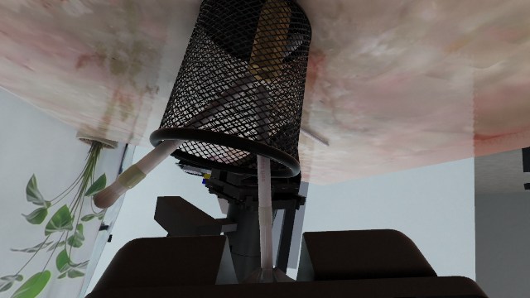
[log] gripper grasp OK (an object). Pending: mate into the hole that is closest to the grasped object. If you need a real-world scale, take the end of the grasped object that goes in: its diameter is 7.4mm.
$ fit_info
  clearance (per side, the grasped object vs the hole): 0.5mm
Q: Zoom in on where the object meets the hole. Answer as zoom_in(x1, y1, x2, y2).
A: zoom_in(220, 50, 320, 150)
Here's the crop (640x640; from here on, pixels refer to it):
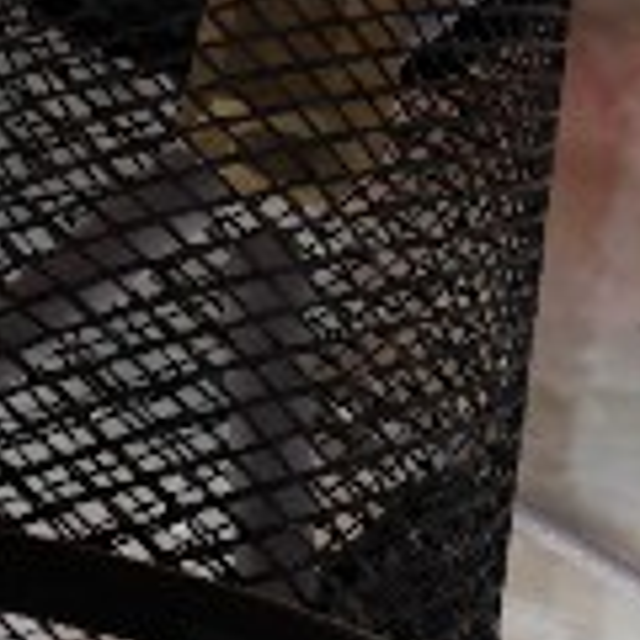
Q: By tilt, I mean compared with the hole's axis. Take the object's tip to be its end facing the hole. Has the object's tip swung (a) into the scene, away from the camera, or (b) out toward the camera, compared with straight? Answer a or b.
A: b
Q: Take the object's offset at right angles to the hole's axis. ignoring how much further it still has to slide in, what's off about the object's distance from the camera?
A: it's too far
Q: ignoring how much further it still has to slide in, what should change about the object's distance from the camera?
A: make it closer
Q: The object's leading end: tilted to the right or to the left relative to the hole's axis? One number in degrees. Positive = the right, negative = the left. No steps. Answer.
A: -14
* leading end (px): (263, 234)
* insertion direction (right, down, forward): [0.18, -0.95, 0.24]
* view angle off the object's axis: 77°
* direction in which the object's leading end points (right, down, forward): [-0.03, -1.00, -0.02]
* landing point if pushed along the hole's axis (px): (278, 165)
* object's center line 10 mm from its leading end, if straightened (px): (242, 337)
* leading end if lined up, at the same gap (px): (262, 224)
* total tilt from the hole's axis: 19°
